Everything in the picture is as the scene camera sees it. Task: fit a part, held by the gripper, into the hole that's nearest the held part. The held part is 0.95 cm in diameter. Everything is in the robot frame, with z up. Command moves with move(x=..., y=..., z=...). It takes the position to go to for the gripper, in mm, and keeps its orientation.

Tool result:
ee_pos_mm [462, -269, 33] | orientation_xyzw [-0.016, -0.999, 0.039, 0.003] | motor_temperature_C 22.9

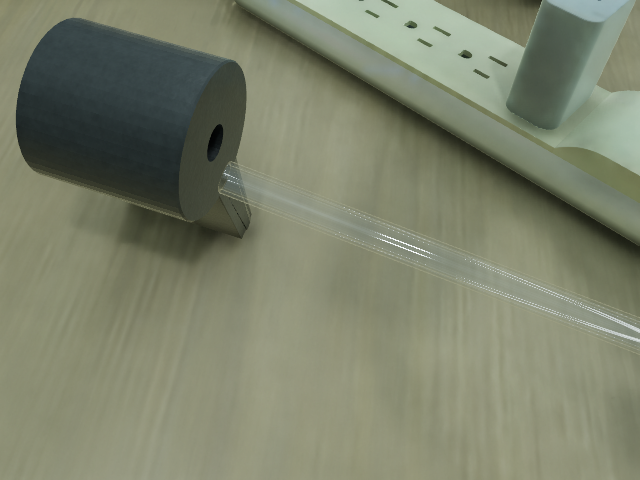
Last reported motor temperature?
22.9 C
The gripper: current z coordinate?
33 mm
